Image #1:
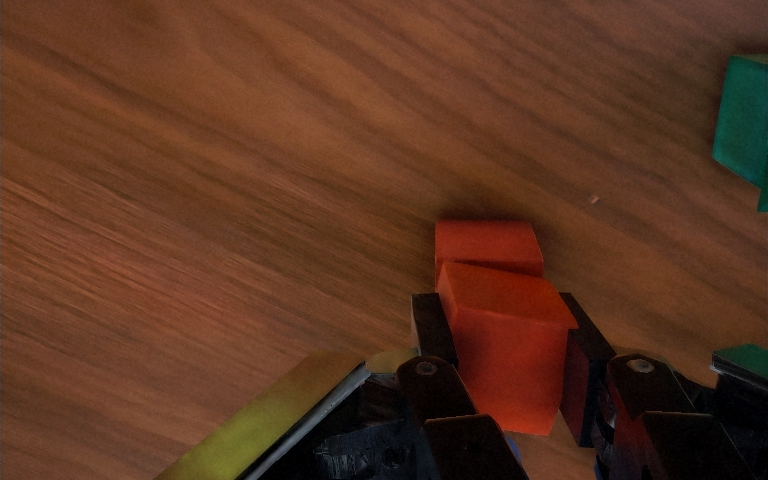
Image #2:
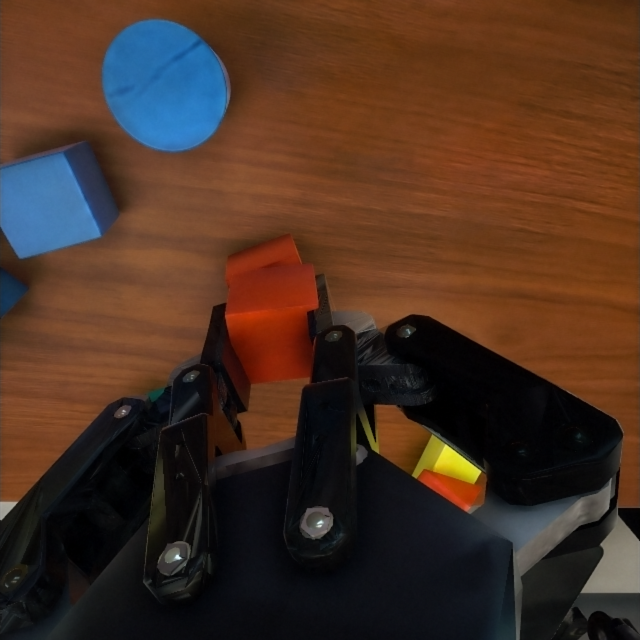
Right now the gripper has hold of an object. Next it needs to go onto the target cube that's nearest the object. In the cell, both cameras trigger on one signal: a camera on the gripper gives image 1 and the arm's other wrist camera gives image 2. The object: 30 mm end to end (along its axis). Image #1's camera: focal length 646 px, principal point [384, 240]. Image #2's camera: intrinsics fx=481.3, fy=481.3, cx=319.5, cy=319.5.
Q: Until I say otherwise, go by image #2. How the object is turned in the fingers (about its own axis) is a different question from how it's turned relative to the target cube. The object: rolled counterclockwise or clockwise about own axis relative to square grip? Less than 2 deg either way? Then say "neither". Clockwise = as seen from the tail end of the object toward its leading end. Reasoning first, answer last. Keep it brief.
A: Across its leading end, its midline runs from [239, 305] to [316, 296]
Square in the fingers, that would run from [241, 311] to [315, 290]
So it's rolled about 11° clockwise
Answer: Clockwise
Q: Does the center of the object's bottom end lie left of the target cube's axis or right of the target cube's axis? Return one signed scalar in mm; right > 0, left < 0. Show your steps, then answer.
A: Leading end at [277, 301], target cube at [275, 301]
Gap along the axis ≈ 2.8 mm
Pushed straight on, it lands at [277, 297]
Its miss has a component of 2.8 px right
Scale that way ≈ 2.64 px/mm
Offset = 2.8 / 2.64 = 1.1 mm
Answer: 1.1
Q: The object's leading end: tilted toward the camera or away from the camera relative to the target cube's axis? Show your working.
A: If it were straight, the object would be seen about 25° from end-on
It's seen about 30° from end-on
Its tail end leans 30 - 25 = 5° away from the camera, so its leading end points toward the camera
Answer: Toward
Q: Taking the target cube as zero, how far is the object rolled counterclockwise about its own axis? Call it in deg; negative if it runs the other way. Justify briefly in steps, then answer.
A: Across its leading end, its midline runs from [239, 305] to [316, 296]
Matched to the target cube, that would run from [241, 312] to [314, 289]
So it's rolled about 12° clockwise
Answer: -12
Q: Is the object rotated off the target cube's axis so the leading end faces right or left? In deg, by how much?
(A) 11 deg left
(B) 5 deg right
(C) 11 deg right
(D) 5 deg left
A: B
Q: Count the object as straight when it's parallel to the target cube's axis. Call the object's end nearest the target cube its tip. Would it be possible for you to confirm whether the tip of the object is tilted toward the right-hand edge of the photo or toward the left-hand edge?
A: It is tilted toward the right-hand edge.
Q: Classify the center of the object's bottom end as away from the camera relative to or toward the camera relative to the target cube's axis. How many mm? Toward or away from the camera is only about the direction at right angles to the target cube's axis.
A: 1.3 mm toward
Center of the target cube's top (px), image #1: [487, 309]
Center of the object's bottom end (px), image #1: [483, 317]
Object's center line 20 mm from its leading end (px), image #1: [497, 352]
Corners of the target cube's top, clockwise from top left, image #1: [435, 259], [544, 260], [537, 356], [434, 354]
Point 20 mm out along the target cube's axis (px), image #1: [493, 347]
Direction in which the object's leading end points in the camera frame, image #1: [-0.02, -0.31, 0.95]
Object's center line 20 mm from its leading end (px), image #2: [277, 330]
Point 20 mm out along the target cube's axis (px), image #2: [279, 325]
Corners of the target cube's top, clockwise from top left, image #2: [223, 280], [297, 253], [322, 320], [253, 345]
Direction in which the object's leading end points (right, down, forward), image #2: [-0.08, -0.54, 0.84]
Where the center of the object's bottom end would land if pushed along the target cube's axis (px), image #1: [482, 312]
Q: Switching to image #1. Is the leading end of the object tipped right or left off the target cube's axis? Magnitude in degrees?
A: 7 deg left
